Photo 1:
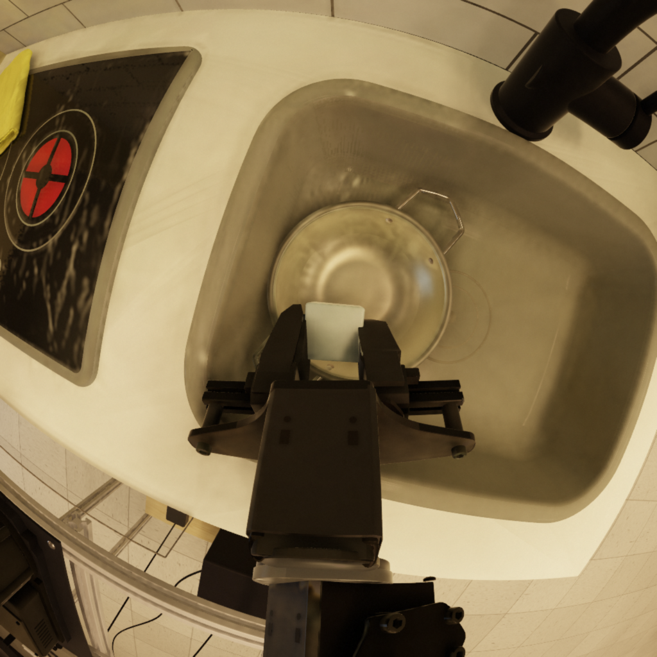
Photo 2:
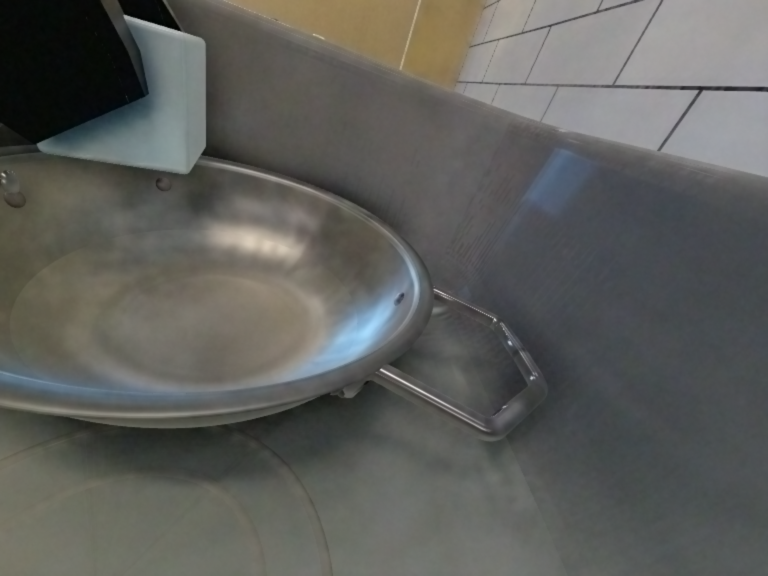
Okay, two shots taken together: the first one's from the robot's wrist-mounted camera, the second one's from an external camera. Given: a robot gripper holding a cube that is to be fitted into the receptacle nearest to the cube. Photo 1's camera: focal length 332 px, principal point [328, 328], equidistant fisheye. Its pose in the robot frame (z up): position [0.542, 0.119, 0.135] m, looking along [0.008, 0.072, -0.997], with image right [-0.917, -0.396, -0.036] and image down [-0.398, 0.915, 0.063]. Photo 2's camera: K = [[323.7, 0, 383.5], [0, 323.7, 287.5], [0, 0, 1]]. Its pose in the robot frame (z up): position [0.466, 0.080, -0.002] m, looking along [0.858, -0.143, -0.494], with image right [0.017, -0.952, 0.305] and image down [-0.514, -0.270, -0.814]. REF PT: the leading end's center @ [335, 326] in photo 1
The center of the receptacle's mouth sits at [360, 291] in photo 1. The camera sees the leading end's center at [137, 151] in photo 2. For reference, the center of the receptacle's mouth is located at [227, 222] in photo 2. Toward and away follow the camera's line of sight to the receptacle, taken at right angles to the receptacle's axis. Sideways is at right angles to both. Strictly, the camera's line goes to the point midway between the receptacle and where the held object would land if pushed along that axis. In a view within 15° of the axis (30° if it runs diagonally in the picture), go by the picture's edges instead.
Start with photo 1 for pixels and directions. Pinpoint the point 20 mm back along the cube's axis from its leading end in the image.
[333, 332]
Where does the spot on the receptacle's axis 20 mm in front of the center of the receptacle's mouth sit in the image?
[363, 289]
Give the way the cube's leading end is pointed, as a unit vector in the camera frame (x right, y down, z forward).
[0.06, -0.12, 0.99]
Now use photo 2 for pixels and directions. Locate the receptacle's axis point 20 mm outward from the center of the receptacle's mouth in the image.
[233, 128]
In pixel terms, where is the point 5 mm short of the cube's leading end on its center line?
[134, 125]
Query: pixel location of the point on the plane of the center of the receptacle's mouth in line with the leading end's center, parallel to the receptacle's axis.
[140, 187]
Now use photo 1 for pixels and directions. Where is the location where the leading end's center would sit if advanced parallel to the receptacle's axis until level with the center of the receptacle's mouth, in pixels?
[335, 326]
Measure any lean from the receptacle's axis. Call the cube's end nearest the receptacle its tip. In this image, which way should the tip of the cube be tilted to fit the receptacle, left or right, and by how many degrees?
Left, 2 degrees
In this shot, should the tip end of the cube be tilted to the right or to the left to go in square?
It should be tilted to the left.
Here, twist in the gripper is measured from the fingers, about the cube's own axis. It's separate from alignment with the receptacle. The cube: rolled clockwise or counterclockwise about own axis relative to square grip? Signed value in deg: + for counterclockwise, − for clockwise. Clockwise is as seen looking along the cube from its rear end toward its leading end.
-5
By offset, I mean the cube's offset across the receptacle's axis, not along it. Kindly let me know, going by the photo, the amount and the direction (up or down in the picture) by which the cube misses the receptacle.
Down, 17.7 mm
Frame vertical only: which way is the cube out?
Toward the bottom
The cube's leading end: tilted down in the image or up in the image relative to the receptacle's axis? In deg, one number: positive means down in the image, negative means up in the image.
-3
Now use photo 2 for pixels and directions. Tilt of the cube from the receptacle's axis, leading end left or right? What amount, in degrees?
Right, 3 degrees
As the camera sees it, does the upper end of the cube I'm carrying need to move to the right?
Yes
